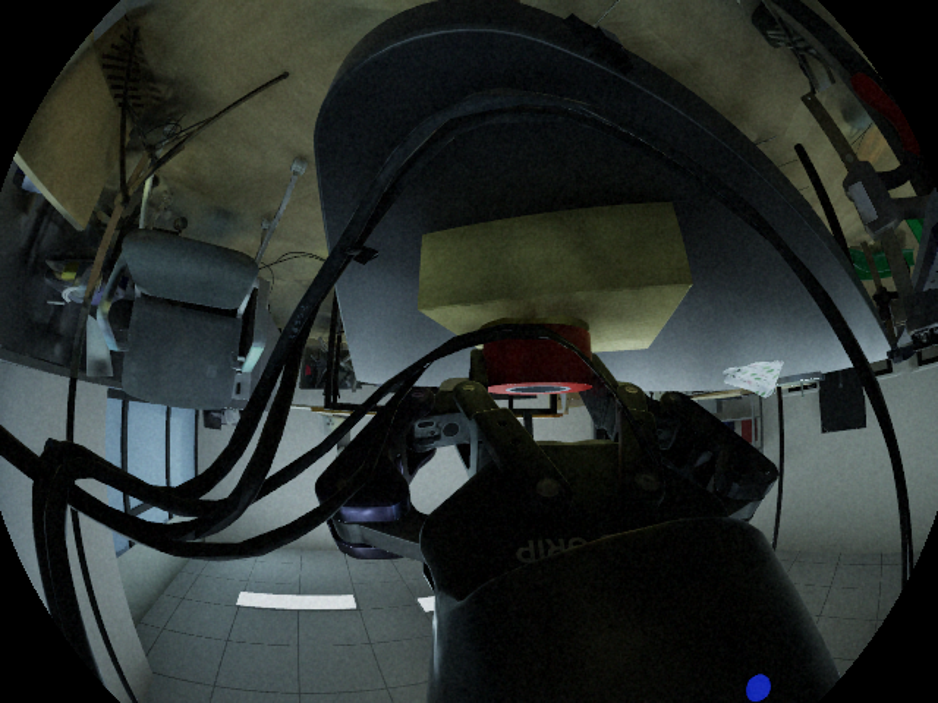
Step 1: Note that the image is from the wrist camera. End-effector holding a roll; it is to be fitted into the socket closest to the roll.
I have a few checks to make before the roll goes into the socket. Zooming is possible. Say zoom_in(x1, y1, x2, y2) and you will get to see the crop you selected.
zoom_in(420, 250, 650, 480)
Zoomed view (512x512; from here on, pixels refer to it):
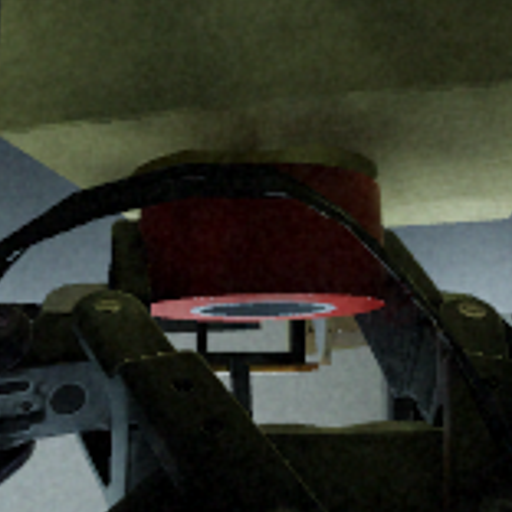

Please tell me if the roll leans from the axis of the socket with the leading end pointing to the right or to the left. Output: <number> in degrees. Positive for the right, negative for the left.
0

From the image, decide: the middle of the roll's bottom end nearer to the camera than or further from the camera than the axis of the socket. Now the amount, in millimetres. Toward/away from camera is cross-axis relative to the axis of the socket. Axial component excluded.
Can't tell exactly from this view: probably between 5.0 mm nearer and 6.0 mm further. A closer look or another angle would help.

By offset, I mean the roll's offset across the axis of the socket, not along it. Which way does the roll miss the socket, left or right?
right

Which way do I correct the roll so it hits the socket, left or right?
left

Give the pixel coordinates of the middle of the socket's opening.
[253, 180]

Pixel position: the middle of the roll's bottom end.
[259, 196]

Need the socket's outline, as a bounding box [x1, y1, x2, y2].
[128, 141, 378, 209]

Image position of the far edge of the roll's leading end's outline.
[260, 222]

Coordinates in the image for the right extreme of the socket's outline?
[377, 176]

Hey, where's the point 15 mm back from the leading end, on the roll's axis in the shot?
[261, 265]

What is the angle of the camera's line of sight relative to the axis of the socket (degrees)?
75

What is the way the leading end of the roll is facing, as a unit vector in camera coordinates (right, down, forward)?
[0.01, -0.98, 0.21]

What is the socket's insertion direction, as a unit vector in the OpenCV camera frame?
[0.01, -0.98, 0.21]

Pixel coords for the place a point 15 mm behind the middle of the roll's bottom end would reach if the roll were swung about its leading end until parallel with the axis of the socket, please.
[262, 265]

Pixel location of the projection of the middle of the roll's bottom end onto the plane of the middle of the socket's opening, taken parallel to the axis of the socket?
[259, 184]
